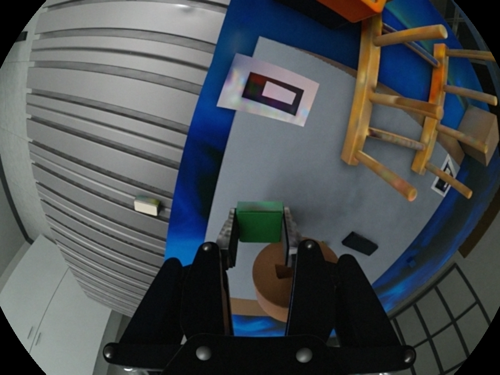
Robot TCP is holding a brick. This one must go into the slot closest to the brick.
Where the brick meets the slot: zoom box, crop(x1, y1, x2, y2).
crop(160, 140, 330, 310)
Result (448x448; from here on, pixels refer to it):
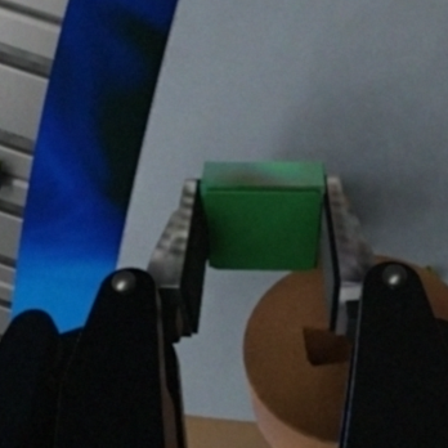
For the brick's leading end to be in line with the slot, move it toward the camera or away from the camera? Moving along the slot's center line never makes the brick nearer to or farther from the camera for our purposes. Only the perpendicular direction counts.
toward
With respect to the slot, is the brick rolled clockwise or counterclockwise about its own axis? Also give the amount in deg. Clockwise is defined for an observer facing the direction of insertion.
clockwise, 6°
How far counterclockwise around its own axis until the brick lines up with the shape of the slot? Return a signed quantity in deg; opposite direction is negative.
6
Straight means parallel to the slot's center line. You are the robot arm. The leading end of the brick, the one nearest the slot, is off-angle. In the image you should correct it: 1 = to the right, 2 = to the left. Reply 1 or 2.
1
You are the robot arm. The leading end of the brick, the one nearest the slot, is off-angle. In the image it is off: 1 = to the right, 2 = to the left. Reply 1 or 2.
2
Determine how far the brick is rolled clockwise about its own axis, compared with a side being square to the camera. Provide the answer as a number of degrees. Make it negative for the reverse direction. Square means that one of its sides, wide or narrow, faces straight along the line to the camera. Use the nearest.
1
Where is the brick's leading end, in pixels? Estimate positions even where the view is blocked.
(263, 259)
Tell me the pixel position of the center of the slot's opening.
(362, 337)
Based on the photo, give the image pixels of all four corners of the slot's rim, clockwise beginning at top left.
(301, 325), (411, 309), (424, 347), (307, 367)
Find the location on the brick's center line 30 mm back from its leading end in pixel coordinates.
(263, 180)
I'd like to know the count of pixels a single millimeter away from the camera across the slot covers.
2.6
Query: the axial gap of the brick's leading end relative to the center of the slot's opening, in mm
23.5 mm
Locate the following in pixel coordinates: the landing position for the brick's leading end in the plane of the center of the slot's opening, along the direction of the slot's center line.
(268, 307)
